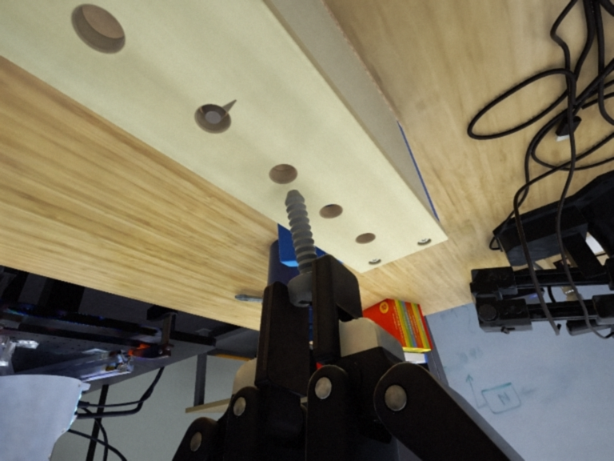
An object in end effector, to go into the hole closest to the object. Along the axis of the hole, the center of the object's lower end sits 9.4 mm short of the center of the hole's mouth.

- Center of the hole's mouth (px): (283, 174)
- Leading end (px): (293, 193)
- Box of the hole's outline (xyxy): [270, 164, 296, 183]
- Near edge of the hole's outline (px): (282, 164)
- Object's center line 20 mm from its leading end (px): (301, 232)
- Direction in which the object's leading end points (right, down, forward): [-0.19, -0.88, 0.44]
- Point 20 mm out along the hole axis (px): (286, 208)
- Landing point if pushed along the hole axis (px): (291, 177)
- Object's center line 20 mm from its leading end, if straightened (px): (296, 229)
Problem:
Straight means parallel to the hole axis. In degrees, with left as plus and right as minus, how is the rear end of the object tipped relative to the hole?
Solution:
-5°
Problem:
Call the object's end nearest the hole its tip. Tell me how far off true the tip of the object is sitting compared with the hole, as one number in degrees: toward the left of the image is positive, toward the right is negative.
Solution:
5°
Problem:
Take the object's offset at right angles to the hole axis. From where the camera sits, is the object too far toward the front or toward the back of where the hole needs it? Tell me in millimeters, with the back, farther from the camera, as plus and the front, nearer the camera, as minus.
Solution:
+2.7 mm
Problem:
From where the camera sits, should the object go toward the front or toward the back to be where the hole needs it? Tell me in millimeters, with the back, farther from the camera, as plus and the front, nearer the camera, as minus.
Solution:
-2.7 mm
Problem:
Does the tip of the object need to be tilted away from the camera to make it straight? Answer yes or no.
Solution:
yes
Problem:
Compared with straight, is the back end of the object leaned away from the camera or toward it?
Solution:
Away from the camera
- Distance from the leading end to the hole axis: 4.5 mm
